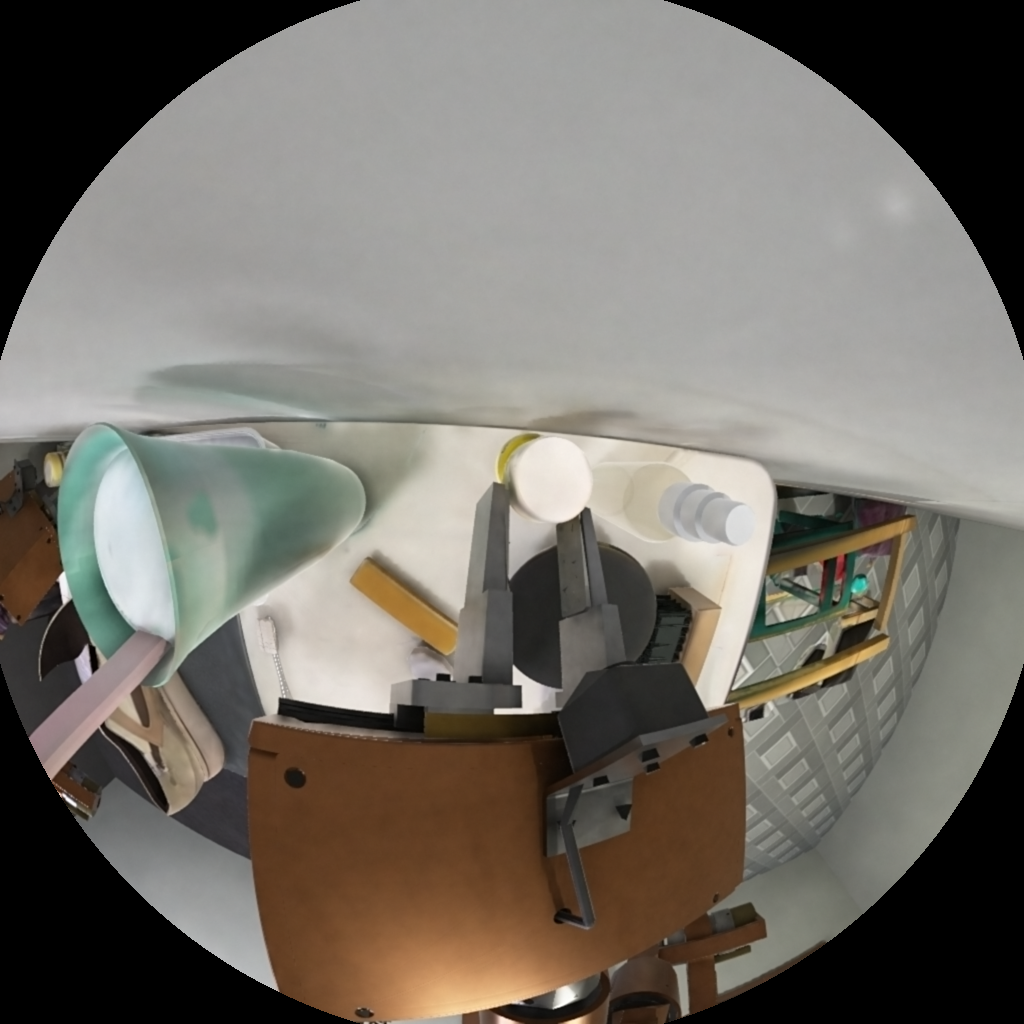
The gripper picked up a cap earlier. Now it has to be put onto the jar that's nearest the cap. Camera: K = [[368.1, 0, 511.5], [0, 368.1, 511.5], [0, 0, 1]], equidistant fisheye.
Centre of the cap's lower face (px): (540, 481)
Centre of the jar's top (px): (534, 468)
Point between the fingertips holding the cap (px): (534, 508)
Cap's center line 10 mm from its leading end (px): (552, 479)
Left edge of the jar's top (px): (504, 468)
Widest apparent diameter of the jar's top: 59 px
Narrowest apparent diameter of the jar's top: 58 px
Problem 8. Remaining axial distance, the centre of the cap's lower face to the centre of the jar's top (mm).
Unclear from nearly end-on: about 19 to 36 mm. A look from the side would settle it.
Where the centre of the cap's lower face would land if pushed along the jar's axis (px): (535, 479)
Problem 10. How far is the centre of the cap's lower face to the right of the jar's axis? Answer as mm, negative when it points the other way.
0.7
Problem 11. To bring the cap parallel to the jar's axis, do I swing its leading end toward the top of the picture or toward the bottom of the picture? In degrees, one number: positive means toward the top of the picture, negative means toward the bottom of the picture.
7.0
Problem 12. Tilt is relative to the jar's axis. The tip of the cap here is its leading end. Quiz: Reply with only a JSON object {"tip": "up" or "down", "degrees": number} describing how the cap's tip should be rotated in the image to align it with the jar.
{"tip": "up", "degrees": 7.0}
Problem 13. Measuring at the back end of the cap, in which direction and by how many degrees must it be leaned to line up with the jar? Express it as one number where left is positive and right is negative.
+18.0°
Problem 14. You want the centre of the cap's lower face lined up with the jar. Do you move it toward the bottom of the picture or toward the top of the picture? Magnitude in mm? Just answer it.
Up, 4.9 mm
